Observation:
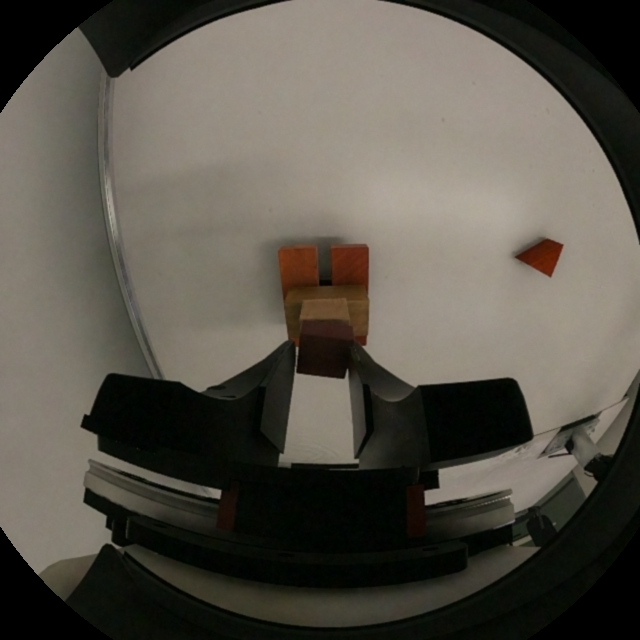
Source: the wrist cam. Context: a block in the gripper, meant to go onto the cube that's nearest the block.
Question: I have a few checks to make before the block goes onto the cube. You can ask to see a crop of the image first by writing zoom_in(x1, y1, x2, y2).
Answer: zoom_in(270, 300, 370, 400)
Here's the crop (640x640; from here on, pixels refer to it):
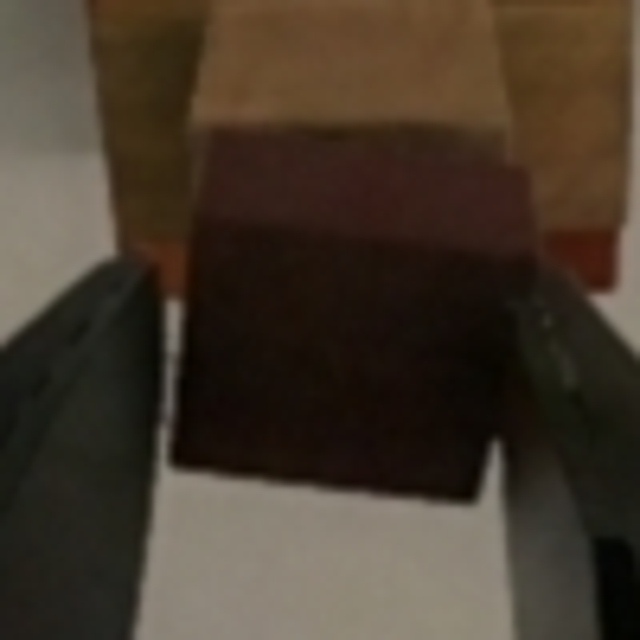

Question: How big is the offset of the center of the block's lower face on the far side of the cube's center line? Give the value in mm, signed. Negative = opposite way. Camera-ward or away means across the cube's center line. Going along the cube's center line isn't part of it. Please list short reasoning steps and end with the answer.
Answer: Leading end at [348, 273], cube at [355, 259]
Gap along the axis ≈ 2.4 mm
Pushed straight on, it lands at [349, 259]
Its miss has a component of 0.2 px further from the camera
Scale that way ≈ 8.89 px/mm
Offset = 0.2 / 8.89 = 0.0 mm
=> 0.0

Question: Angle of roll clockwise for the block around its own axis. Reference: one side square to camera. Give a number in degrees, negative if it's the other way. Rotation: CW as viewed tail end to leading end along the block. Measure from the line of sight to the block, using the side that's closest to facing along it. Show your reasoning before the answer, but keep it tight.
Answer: Across its leading end, its midline runs from [193, 253] to [502, 293]
Square to the camera, that would run from [192, 266] to [505, 280]
So it's rolled about 6° clockwise
=> +6

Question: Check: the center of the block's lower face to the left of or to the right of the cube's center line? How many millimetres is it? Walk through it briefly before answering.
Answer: Leading end at [348, 273], cube at [355, 259]
Gap along the axis ≈ 2.4 mm
Pushed straight on, it lands at [349, 259]
Its miss has a component of 6.1 px to the left
Scale that way ≈ 10.61 px/mm
Offset = 6.1 / 10.61 = 0.6 mm
=> Left, 0.6 mm

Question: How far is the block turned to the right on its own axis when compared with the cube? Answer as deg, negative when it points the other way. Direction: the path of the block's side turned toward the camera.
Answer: +11

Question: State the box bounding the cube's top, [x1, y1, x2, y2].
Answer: [185, 116, 511, 388]

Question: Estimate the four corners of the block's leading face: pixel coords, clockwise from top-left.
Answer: [207, 120], [533, 163], [474, 409], [180, 372]

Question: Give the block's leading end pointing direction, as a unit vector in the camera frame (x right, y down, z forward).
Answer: [0.04, -0.52, 0.85]

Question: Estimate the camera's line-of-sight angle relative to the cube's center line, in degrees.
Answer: 33°

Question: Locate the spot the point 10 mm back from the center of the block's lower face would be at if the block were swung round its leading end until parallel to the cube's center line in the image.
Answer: [347, 336]
